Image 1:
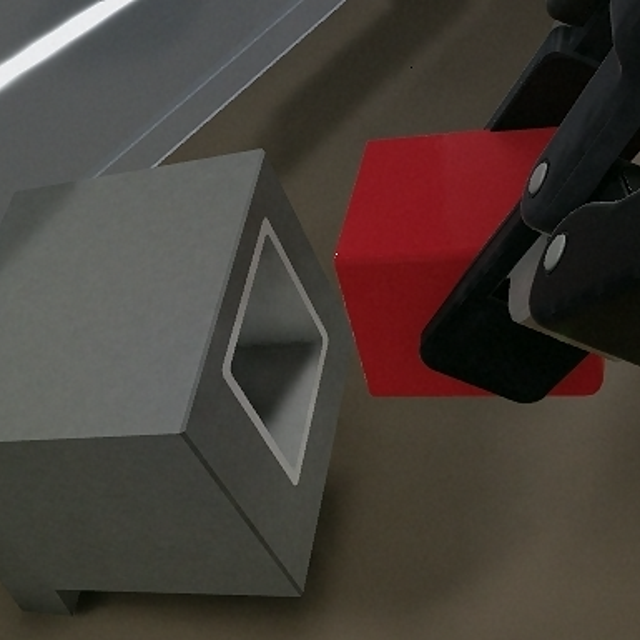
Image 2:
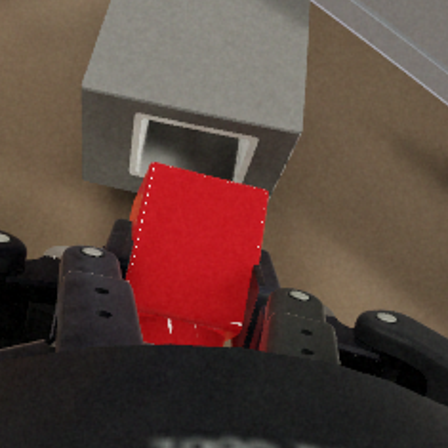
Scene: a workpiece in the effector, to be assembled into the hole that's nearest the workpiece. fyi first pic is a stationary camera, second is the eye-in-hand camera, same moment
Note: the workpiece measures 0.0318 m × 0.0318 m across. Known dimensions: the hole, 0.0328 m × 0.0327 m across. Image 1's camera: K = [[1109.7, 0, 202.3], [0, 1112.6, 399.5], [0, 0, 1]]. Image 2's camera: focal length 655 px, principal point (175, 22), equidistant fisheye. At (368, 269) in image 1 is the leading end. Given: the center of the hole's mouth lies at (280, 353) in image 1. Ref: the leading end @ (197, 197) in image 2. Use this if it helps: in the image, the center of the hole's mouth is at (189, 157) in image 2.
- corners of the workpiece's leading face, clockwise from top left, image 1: (367, 137), (399, 276), (370, 399), (331, 260)
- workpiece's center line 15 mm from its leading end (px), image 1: (456, 264)
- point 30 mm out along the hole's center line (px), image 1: (436, 341)
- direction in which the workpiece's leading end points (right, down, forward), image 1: [-0.92, 0.00, 0.39]
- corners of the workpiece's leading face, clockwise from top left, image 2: (151, 160), (270, 190), (236, 227), (133, 202)
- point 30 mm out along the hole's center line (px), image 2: (172, 243)
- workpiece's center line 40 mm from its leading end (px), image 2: (169, 337)
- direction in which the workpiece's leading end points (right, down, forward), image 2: [0.19, -0.77, 0.61]
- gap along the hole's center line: 22 mm
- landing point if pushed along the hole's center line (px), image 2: (209, 132)
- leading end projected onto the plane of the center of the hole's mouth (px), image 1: (253, 282)
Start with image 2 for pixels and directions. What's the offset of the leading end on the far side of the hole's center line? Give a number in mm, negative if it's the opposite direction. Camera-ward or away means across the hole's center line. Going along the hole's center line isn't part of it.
-16
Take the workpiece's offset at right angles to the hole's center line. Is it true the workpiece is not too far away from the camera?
Yes
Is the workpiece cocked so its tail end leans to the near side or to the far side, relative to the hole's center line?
far side
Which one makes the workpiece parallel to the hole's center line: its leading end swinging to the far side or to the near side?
far side
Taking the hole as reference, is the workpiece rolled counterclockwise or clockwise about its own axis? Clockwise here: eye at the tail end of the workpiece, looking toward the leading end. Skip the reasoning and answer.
clockwise
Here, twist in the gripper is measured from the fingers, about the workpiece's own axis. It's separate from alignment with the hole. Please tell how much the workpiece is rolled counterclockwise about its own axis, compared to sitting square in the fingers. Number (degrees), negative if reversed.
-5
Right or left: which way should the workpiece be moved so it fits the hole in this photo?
left
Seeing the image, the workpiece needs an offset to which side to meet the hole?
The left
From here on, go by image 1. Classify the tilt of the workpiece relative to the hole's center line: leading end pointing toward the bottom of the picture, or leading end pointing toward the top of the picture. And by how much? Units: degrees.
up, 4 degrees
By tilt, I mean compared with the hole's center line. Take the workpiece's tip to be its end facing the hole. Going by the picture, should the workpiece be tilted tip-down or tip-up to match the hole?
tip-down
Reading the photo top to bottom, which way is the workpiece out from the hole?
Toward the top
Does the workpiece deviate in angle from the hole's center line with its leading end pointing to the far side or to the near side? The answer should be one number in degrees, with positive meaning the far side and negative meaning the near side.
-4
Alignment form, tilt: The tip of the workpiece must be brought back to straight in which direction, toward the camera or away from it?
The tip must be brought back 4° away from the camera.
